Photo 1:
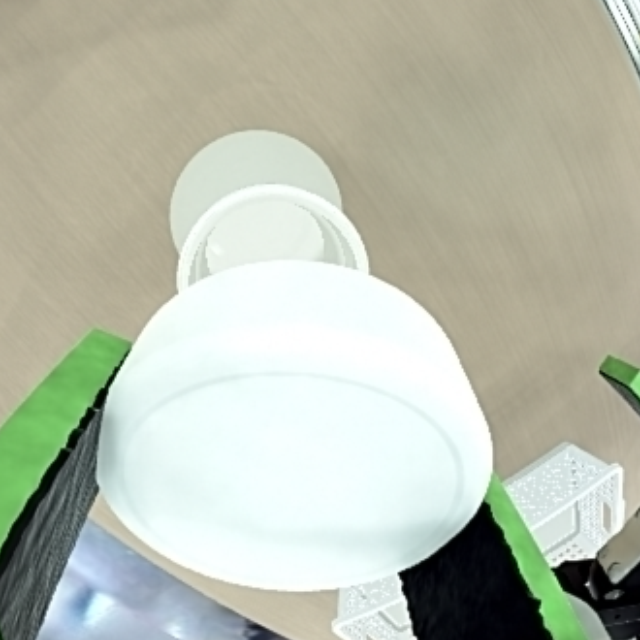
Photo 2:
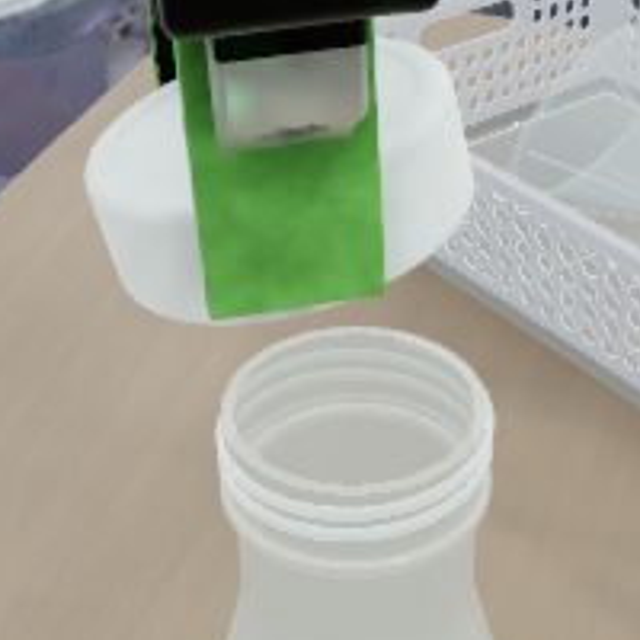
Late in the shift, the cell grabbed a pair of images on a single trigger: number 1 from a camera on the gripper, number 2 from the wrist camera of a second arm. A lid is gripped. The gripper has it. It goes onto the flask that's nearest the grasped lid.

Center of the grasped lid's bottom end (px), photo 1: [293, 417]
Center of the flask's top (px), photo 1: [274, 286]
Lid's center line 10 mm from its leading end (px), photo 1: [290, 463]
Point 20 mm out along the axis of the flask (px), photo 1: [281, 315]
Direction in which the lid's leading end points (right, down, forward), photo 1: [0.04, -0.55, 0.83]
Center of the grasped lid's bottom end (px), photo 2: [295, 221]
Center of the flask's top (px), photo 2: [355, 403]
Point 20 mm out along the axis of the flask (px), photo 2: [353, 305]
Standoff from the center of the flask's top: 40 mm
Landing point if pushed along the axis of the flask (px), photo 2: [304, 426]
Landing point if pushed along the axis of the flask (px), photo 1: [275, 327]

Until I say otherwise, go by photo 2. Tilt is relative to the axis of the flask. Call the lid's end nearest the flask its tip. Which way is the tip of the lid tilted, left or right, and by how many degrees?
Right, 12 degrees

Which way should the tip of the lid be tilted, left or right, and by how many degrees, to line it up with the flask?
Left, 12 degrees

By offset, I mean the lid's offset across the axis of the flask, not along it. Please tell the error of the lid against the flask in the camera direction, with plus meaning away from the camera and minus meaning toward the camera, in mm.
-6 mm

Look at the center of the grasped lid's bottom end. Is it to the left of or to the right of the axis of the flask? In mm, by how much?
Left, 9 mm

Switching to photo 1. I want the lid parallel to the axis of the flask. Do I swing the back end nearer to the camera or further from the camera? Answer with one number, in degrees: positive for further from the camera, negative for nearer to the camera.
-8

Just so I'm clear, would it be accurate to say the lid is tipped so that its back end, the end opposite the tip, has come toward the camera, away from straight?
No
